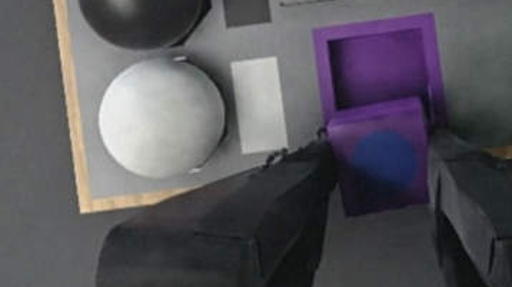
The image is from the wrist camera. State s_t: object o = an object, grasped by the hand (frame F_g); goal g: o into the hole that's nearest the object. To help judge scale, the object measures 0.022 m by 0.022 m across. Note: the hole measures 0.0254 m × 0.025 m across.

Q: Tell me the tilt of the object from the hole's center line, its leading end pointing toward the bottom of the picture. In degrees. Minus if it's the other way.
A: -5

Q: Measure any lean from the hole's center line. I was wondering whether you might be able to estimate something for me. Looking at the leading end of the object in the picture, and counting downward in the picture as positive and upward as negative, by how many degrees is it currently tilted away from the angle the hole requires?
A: -5°

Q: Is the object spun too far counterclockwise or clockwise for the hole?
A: Counterclockwise

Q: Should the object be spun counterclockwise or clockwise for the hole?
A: Clockwise

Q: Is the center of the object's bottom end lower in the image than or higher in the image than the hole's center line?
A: Lower

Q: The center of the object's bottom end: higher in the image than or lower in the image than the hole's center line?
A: Lower

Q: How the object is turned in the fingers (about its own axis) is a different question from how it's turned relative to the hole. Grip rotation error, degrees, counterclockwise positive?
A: +11°

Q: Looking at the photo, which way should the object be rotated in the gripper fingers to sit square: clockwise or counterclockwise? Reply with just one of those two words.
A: clockwise
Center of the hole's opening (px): [380, 81]
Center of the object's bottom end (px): [384, 145]
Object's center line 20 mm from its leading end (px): [384, 161]
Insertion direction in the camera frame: [0.01, 0.01, 1.00]
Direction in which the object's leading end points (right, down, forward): [0.02, -0.09, 1.00]

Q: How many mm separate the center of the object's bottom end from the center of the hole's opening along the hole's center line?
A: Unclear when looking along the axis: probably 0 to 8 mm. A look from the side would settle it.
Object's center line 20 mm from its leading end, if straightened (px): [384, 153]
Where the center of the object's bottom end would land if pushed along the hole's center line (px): [384, 144]
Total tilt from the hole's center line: 5 degrees
